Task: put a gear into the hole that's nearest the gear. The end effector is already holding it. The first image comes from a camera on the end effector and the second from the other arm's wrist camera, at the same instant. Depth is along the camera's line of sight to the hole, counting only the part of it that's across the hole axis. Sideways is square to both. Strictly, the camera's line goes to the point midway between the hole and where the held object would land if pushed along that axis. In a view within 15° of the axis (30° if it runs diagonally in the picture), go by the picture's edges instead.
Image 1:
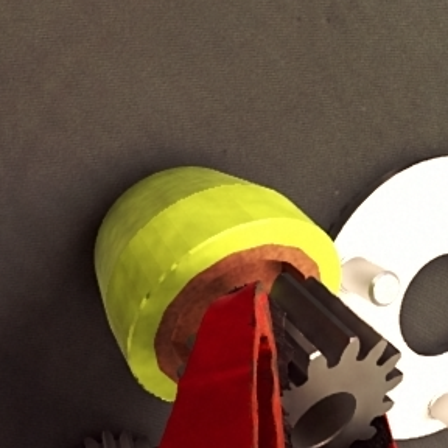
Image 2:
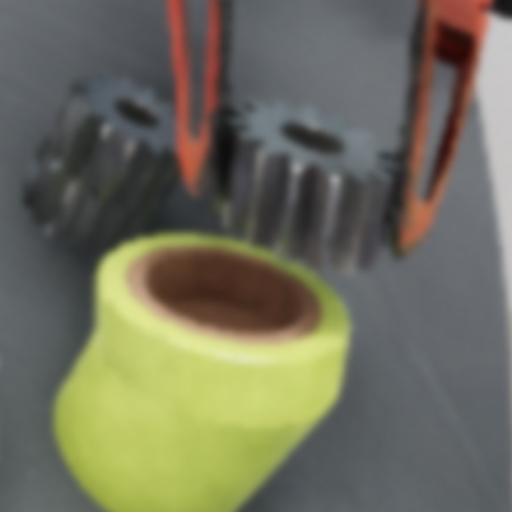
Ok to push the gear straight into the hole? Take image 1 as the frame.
Not yet. Tilt the gear's tail end 2.3 degrees left and 4.9 degrees farther from the camera, pivoting on its leading end. Move the gear 0.5 mm right and 18.0 mm farther from the camera. Then push it straight in.
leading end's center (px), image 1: [262, 350]
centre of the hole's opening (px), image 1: [243, 322]
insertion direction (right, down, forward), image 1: [-0.47, -0.40, 0.79]
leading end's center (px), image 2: [298, 228]
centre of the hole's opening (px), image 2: [224, 291]
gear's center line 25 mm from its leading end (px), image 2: [312, 138]
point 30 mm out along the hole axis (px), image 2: [229, 186]
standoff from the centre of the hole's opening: 23.9 mm
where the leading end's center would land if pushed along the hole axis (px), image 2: [289, 312]
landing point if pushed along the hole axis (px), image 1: [216, 289]
